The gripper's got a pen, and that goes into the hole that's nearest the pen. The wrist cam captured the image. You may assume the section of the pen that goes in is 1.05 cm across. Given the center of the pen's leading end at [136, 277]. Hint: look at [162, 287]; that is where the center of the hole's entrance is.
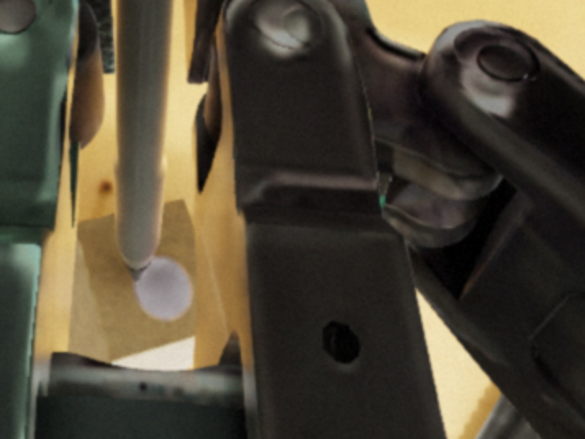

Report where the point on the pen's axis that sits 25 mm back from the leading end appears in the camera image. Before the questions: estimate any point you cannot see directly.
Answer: [138, 222]
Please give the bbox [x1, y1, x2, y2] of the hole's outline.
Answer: [135, 259, 189, 317]
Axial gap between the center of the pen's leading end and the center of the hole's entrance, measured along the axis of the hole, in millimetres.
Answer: 3 mm
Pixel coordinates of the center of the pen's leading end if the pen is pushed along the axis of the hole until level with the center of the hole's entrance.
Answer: [133, 282]
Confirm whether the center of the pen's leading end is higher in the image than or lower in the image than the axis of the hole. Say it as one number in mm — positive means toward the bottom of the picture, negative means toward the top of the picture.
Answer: 0
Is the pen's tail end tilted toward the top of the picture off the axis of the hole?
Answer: yes
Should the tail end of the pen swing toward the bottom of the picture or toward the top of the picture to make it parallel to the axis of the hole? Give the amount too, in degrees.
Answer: 4.6° down
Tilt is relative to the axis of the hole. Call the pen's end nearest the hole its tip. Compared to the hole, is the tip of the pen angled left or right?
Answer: Right.
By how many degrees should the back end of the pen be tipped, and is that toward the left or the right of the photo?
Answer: 15.9°, toward the right.
